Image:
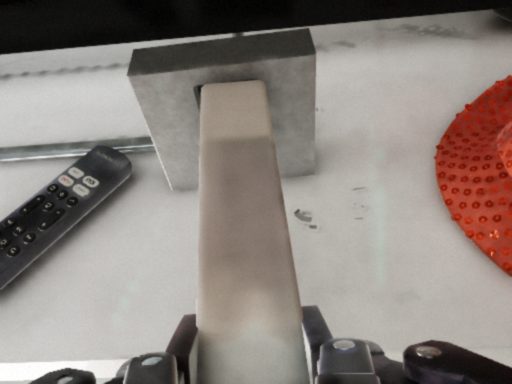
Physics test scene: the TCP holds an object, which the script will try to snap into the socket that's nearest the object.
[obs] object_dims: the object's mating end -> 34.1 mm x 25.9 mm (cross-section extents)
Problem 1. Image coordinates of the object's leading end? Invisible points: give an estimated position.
(234, 100)

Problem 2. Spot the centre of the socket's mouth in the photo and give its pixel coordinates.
(229, 102)

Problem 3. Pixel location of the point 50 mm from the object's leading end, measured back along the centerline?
(237, 163)

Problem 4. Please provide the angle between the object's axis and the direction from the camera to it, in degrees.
35°

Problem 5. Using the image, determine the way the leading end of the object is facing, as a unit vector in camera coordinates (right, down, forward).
[-0.07, -0.74, 0.67]

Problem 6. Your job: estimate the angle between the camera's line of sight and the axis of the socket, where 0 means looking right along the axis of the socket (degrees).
37°

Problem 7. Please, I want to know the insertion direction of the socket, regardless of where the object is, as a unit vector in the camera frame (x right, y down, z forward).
[-0.06, -0.76, 0.65]

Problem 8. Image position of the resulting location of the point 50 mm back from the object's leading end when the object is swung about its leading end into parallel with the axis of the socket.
(237, 165)

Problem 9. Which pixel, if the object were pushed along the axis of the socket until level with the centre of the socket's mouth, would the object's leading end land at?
(234, 96)

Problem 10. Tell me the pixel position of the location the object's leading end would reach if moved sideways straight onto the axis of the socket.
(229, 107)

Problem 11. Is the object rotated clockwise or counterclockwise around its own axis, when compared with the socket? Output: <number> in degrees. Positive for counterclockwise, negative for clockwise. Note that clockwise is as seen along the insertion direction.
-3

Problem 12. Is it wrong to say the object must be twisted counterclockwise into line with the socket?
No

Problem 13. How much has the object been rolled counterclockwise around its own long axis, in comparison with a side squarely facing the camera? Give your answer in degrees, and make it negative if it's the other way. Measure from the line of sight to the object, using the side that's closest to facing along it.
3

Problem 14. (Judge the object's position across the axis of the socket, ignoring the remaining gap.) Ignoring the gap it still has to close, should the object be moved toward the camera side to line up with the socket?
No

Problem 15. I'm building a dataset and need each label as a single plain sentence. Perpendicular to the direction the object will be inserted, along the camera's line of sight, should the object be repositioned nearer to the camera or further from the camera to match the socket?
It should be repositioned further from the camera.

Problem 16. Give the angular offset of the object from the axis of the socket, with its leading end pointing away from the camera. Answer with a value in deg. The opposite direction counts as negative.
1
